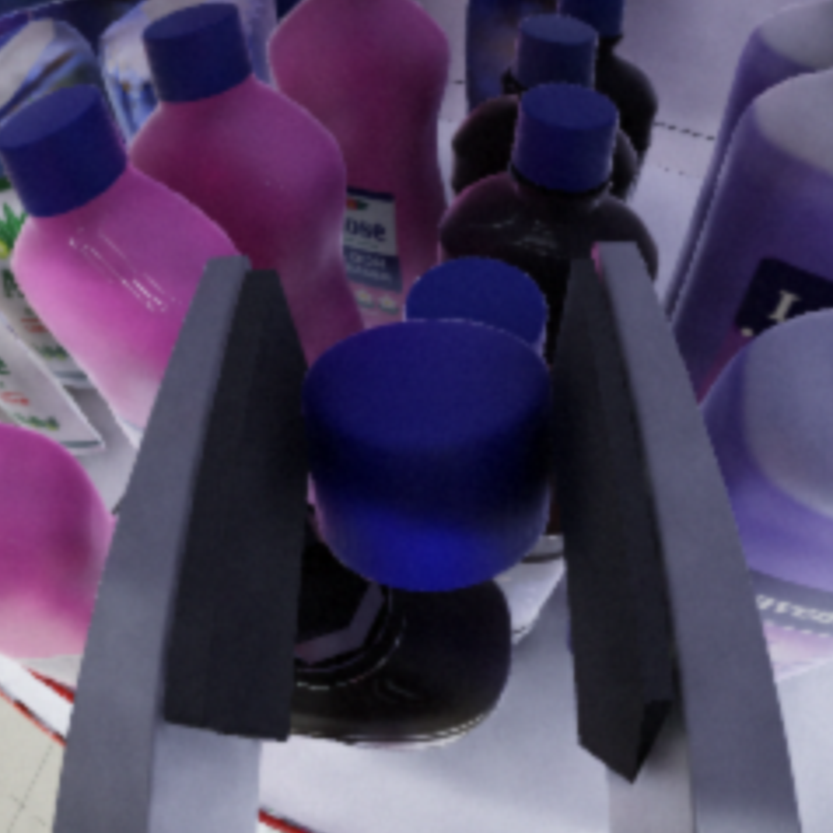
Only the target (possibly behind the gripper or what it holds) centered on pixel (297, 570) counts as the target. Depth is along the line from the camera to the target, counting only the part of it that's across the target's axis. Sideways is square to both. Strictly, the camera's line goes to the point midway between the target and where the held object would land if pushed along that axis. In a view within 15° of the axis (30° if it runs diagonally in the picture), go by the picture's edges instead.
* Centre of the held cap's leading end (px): (432, 503)
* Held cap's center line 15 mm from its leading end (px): (427, 402)
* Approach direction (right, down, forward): [0.03, 0.61, 0.79]
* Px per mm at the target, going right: 6.6
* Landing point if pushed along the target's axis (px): (435, 549)

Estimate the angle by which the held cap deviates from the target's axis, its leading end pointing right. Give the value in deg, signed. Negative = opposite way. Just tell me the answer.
-7

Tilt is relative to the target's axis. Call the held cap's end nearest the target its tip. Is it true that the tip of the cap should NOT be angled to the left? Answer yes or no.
yes

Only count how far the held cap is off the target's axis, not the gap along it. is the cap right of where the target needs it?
yes

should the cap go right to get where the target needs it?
no

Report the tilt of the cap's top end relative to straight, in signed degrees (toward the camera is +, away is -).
-22°
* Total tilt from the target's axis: 23°
